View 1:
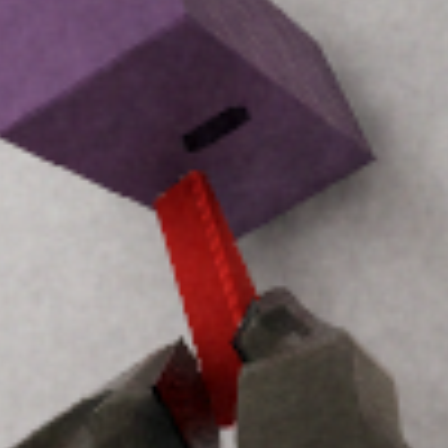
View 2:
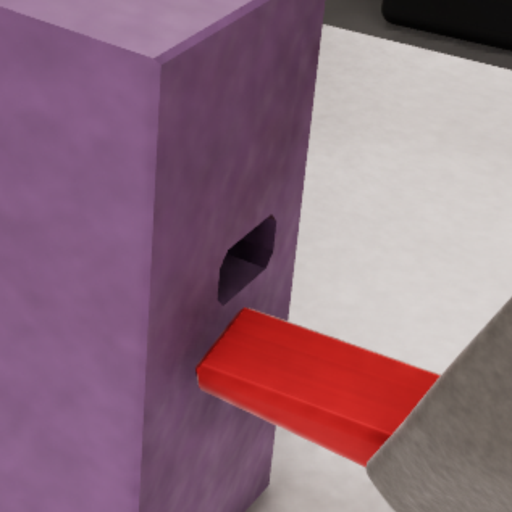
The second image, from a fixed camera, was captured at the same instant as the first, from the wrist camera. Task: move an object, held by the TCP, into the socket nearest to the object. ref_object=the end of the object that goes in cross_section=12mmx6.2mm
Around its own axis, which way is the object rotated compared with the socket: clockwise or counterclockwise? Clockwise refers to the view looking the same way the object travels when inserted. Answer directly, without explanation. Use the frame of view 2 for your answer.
counterclockwise

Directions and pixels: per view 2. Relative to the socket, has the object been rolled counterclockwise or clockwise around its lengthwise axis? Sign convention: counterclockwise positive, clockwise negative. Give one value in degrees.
17.3

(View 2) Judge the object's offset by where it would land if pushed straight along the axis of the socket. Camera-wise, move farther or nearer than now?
Farther

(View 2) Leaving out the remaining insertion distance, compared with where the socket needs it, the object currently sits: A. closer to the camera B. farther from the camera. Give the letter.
A

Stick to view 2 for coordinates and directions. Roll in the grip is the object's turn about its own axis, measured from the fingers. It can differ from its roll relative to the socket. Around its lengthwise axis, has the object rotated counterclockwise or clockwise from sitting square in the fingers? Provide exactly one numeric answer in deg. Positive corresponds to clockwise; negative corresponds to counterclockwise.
-24.1
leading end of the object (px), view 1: (177, 184)
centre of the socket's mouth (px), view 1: (215, 129)
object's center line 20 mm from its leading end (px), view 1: (214, 287)
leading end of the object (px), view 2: (216, 344)
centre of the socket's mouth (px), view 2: (247, 259)
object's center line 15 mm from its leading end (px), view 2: (329, 391)
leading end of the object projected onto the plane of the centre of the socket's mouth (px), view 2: (194, 335)
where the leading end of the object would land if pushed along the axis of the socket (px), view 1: (172, 169)
